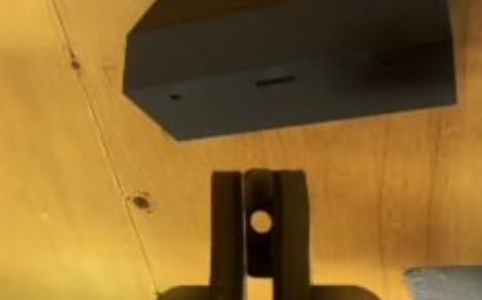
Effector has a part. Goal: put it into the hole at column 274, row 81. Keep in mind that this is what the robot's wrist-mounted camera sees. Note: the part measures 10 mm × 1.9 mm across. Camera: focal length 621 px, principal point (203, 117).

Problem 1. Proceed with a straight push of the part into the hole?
Not yet. Roll the part 27 degrees anticlockwise, as seen from its rear end. Move the part 4.3 mm to the right and 12.9 mm away from the viewer. Then push it straight in.
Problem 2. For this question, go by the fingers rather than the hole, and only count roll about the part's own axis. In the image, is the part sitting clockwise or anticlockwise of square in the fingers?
clockwise
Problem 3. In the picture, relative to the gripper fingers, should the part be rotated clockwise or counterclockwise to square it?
It should be rotated counterclockwise.
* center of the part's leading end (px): (260, 169)
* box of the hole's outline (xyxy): [253, 75, 296, 87]
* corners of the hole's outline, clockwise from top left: (253, 82), (293, 75), (296, 80), (256, 87)
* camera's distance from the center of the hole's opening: 17.5 cm
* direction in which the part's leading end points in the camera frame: [0.03, -0.91, 0.41]
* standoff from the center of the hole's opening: 30.5 mm
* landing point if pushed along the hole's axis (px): (258, 59)
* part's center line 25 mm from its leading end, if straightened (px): (262, 274)
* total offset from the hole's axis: 13.6 mm
